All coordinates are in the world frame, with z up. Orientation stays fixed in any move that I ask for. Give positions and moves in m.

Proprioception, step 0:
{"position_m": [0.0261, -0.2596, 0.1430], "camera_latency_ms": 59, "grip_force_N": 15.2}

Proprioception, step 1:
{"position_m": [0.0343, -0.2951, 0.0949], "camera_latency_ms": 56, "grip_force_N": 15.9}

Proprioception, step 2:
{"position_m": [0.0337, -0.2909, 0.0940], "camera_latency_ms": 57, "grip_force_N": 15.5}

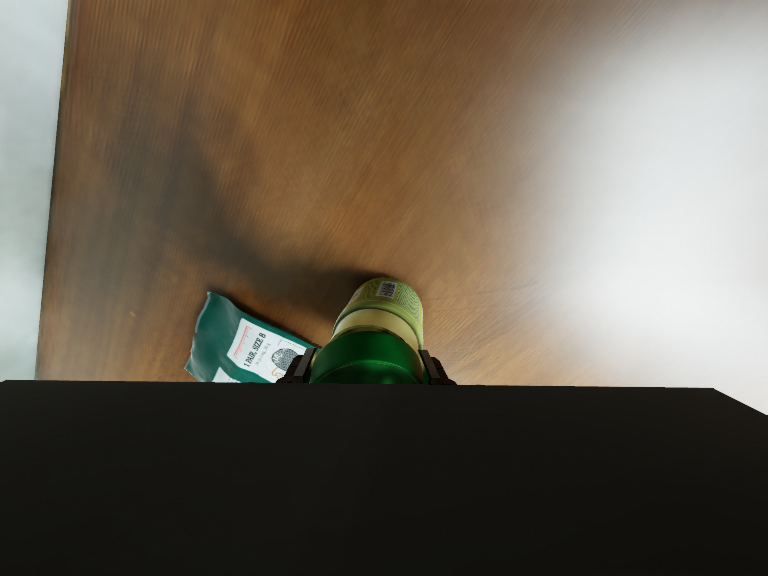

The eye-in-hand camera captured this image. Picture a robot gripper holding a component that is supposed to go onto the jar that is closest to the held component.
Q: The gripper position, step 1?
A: [0.0343, -0.2951, 0.0949]
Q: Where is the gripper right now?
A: [0.0337, -0.2909, 0.0940]
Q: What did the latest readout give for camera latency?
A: 57 ms
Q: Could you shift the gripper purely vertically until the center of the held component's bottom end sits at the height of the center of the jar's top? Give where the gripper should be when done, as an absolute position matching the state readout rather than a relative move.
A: [0.0337, -0.2909, 0.0847]
